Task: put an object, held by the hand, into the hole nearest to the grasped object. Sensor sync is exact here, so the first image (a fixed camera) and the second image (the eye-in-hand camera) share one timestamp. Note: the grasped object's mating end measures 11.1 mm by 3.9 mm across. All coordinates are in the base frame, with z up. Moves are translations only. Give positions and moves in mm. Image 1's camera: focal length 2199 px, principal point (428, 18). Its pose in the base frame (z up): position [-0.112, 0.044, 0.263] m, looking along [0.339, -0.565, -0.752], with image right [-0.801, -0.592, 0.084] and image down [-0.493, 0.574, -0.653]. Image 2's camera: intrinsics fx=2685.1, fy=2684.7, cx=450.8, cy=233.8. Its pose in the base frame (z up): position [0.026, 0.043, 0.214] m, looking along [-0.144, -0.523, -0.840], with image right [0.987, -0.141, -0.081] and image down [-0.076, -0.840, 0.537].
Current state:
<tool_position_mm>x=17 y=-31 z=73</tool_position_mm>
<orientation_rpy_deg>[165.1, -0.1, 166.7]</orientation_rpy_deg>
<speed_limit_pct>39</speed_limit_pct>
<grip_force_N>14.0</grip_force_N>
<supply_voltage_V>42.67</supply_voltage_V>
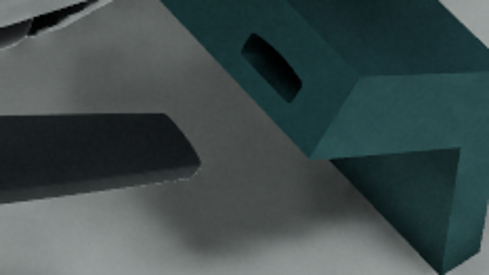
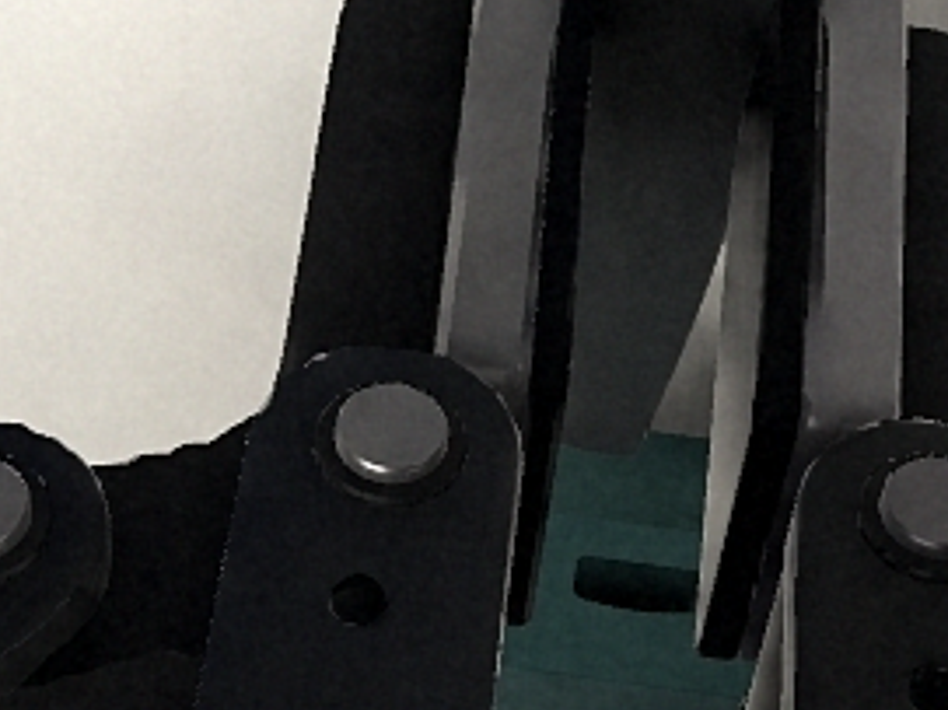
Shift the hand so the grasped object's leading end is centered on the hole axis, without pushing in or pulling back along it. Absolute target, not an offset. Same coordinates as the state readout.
x=23 y=-36 z=79

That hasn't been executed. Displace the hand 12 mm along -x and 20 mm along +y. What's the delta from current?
x=-12 y=20 z=0
